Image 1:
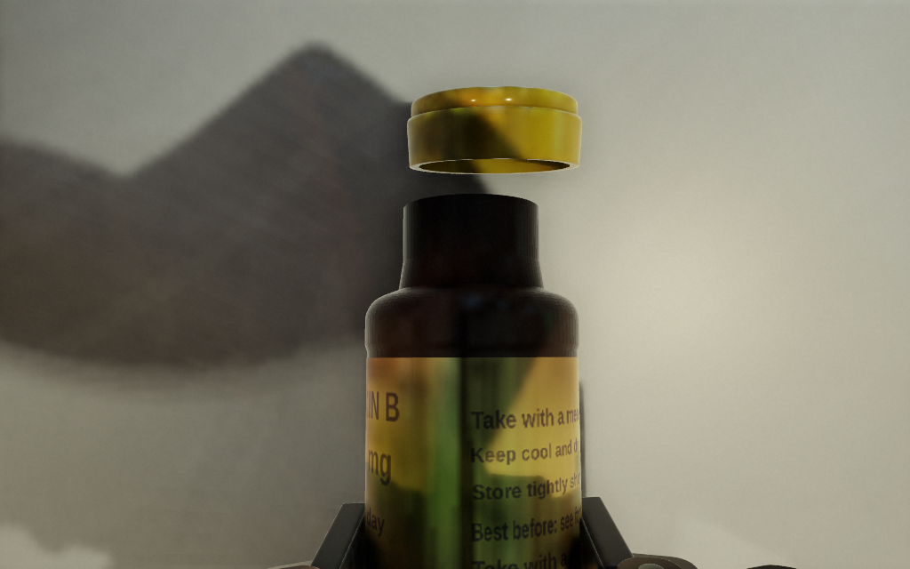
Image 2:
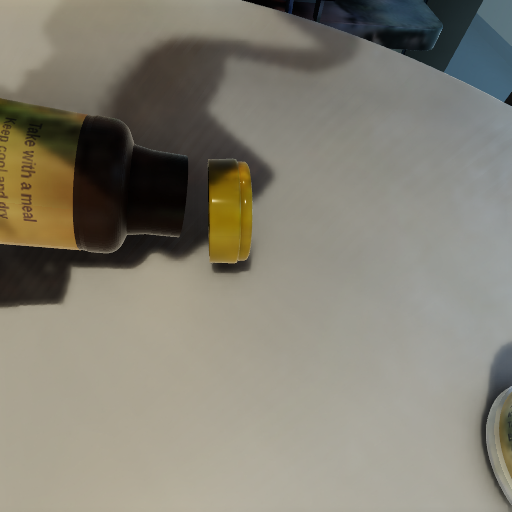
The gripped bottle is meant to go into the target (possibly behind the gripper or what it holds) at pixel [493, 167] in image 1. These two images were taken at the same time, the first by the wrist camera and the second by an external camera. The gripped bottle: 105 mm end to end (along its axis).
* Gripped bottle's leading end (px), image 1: (471, 210)
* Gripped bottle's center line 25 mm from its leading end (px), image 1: (471, 315)
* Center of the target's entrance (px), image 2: (208, 211)
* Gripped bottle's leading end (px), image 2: (182, 197)
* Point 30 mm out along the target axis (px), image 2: (130, 211)
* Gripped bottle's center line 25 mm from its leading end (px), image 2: (115, 188)
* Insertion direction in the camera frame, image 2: [0.99, -0.02, 0.14]
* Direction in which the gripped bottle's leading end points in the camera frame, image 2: [0.95, 0.08, 0.30]
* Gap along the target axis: 10 mm
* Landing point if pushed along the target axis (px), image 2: (208, 197)
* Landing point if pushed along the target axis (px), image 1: (470, 166)
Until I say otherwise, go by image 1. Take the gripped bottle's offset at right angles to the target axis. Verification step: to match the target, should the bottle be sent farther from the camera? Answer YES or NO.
YES
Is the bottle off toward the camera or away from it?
toward
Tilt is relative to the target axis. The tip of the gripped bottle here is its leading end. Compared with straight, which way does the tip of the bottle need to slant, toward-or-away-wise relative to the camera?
Toward the camera
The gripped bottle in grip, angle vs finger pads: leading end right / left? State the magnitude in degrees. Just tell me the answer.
2 deg right
